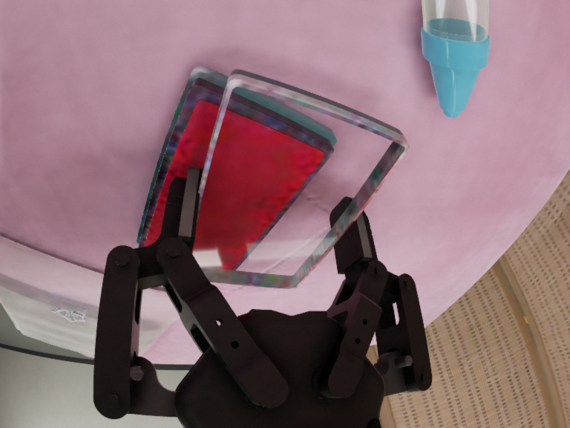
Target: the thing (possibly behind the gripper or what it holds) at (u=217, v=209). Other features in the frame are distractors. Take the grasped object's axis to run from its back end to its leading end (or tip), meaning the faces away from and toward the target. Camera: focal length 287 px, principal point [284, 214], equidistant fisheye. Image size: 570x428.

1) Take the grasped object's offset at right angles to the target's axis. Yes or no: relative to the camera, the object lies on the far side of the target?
No
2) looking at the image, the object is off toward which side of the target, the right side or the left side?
the right side
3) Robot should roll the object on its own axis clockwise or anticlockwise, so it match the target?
clockwise
